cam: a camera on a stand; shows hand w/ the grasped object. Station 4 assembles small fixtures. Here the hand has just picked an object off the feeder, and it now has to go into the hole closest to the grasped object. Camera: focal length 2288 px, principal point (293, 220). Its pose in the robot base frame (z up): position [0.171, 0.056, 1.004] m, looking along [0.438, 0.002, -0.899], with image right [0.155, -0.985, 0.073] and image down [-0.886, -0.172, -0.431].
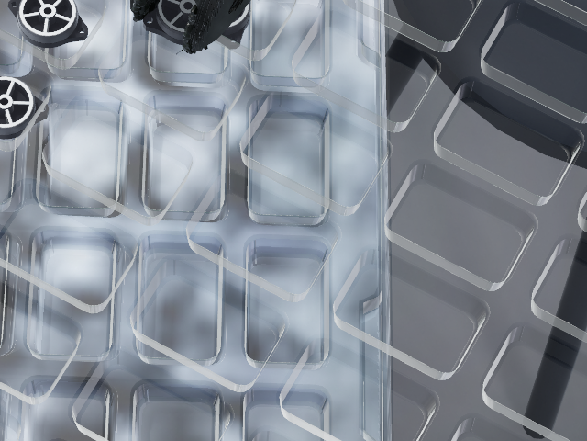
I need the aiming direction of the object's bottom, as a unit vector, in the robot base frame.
[0.02, -0.01, -1.00]

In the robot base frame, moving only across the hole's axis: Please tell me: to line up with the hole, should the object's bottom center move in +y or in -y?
+y

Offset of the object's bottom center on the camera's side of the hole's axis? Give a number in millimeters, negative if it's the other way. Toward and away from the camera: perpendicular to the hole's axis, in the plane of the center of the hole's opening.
0.9

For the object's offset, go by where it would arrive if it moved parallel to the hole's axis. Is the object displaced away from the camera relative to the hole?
No

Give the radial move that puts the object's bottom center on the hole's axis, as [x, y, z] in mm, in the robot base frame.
[0.4, 3.7, 0.0]

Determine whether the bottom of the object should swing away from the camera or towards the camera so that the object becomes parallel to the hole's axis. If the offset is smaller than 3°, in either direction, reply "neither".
neither

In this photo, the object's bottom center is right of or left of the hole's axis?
Right

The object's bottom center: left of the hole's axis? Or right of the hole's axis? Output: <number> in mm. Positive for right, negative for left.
3.7

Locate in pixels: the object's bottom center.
(187, 17)

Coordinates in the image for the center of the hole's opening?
(172, 73)

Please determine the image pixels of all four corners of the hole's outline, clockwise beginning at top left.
(134, 10), (253, 71), (210, 137), (91, 75)

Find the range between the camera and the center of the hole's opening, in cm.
70.6 cm

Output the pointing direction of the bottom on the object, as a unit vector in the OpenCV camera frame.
[-0.06, 0.41, 0.91]

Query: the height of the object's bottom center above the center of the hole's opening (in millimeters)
35.7 mm

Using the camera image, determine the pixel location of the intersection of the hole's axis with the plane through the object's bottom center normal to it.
(175, 13)

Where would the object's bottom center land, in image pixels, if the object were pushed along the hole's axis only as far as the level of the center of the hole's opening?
(184, 76)
